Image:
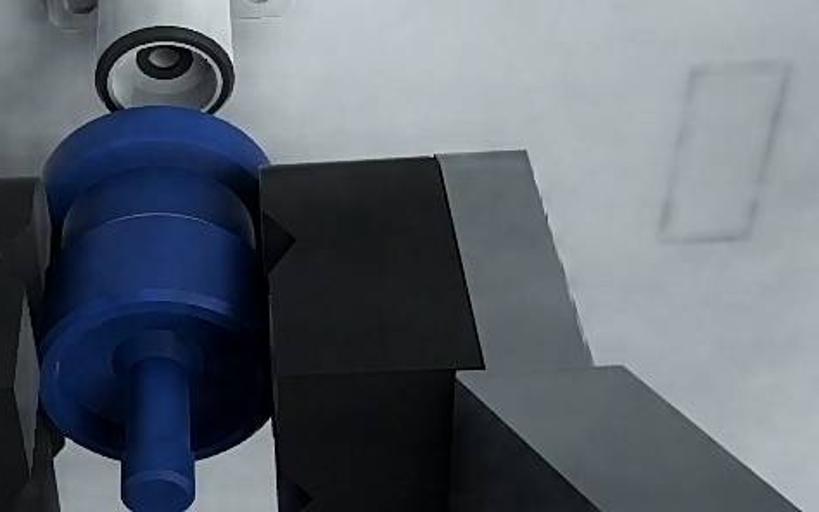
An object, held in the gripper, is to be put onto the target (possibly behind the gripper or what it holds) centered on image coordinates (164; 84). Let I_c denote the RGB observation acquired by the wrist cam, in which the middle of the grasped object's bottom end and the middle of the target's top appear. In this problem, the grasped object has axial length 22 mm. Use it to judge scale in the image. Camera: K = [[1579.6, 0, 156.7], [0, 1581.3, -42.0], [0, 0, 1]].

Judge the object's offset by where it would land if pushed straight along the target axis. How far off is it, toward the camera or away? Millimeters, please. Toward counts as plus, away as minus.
-6 mm
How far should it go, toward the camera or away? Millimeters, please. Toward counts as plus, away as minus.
+6 mm
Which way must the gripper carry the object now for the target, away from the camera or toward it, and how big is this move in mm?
Toward the camera, 6 mm.
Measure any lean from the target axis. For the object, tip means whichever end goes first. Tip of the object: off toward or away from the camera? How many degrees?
Away, 6°
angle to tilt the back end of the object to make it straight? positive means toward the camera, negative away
-6°
